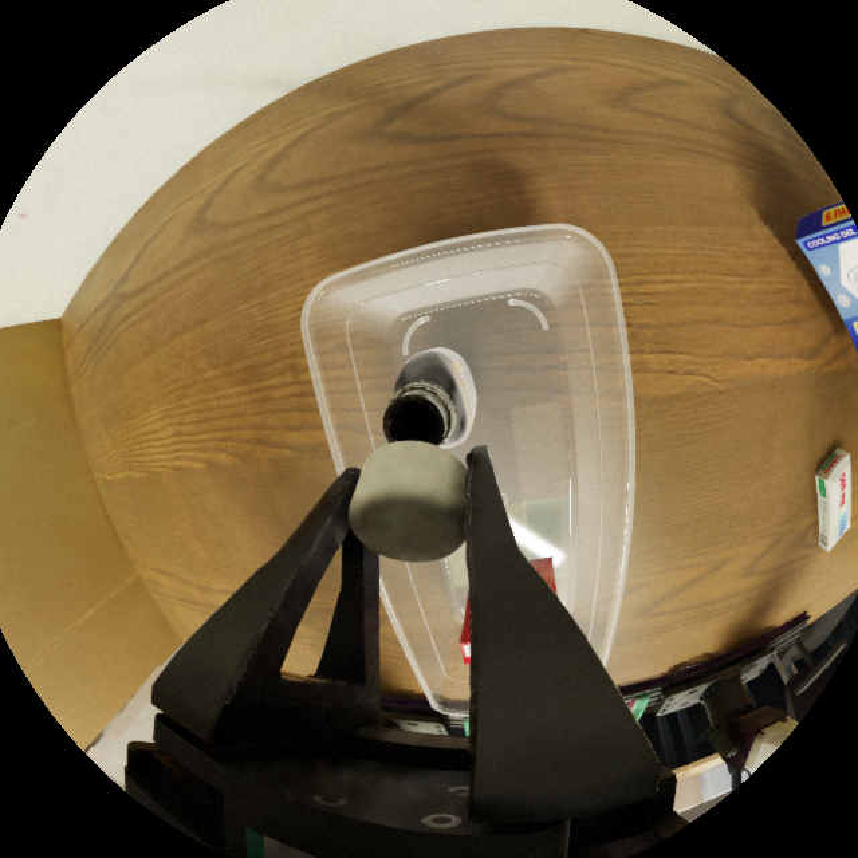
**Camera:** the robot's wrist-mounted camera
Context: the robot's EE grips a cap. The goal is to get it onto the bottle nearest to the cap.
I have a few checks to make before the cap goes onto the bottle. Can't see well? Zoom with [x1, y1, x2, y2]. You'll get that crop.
[340, 360, 560, 580]
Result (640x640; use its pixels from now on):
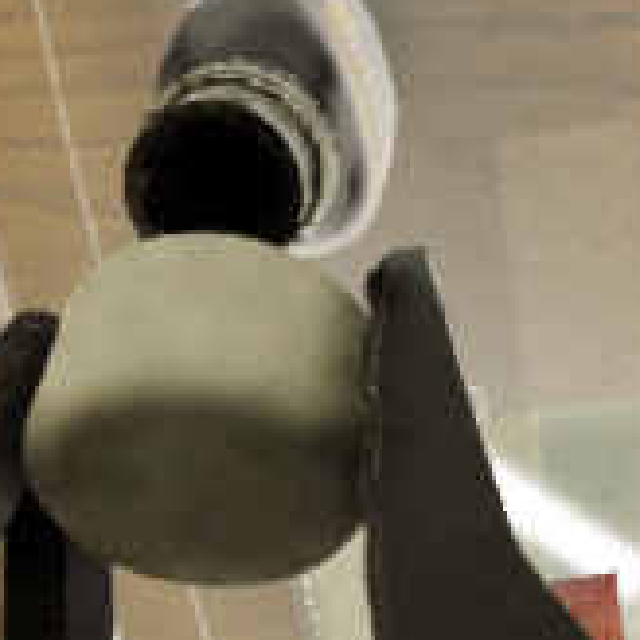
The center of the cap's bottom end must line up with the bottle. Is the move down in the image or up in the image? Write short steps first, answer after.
Leading end at (217, 362), bottle at (210, 192)
Gap along the axis ≈ 38.6 mm
Pushed straight on, it lands at (286, 232)
Its miss has a component of 35.5 px down in the image
Scale that way ≈ 7.39 px/mm
Offset = 35.5 / 7.39 = 4.8 mm
Answer: up
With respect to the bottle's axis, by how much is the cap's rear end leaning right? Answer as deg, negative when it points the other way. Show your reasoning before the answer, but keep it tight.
Leading end at (217, 362)
10 mm back along its center line: (202, 442)
If it were straight, that would be at (189, 414)
The difference has a component of 10.9 px right
At about 11.69 px/mm, that's 10.9 / 11.69 = 0.9 mm
Its rear end leans asin(0.9 / 10) = 5° that way, so its leading end points left
Answer: 5
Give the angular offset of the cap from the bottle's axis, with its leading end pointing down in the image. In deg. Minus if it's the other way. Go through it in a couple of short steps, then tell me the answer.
Leading end at (217, 362)
10 mm back along its center line: (202, 442)
If it were straight, that would be at (189, 414)
The difference has a component of 30.2 px down in the image
At about 10.29 px/mm, that's 30.2 / 10.29 = 2.9 mm
Its rear end leans asin(2.9 / 10) = 17° that way, so its leading end points up in the image
Answer: -17
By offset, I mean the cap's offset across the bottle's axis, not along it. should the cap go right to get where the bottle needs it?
no
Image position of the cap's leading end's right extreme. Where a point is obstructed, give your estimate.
(379, 365)
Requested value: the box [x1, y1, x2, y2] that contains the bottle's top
[121, 100, 302, 280]
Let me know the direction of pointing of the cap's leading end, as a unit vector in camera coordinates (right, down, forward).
[0.09, -0.55, 0.83]
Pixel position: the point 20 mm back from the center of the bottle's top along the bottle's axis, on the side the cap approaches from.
(166, 241)
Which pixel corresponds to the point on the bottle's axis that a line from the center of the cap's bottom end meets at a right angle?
(110, 305)
